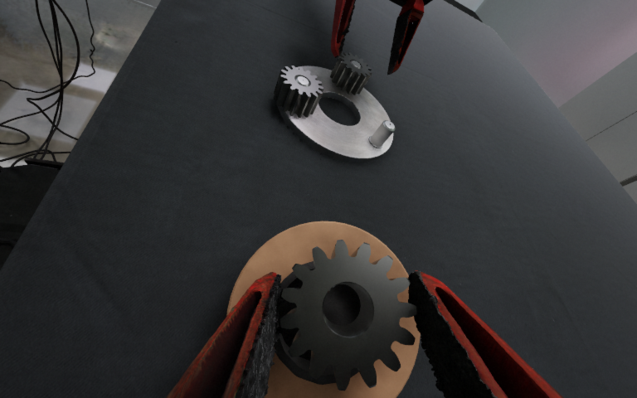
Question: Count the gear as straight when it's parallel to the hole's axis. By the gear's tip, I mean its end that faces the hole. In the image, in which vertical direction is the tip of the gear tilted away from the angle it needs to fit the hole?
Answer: Down
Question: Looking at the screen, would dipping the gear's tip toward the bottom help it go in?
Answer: No
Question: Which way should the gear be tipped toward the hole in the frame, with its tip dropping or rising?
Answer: rising
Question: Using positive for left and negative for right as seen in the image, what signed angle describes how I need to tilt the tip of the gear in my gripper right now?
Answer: 6.7°
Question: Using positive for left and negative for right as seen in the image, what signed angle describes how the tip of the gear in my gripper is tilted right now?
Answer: -6.7°
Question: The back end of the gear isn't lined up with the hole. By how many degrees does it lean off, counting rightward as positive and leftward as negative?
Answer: -6.7°
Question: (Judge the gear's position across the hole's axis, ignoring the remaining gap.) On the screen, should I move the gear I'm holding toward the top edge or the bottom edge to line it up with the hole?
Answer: bottom
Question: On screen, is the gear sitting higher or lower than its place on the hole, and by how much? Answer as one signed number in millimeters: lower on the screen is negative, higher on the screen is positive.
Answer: +6.8 mm
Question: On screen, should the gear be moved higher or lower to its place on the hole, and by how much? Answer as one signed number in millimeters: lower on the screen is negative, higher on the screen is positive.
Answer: -6.8 mm
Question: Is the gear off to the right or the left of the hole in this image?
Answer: The right
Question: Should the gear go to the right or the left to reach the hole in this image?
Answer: The left
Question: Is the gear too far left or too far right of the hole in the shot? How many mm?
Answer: Right, 3.6 mm
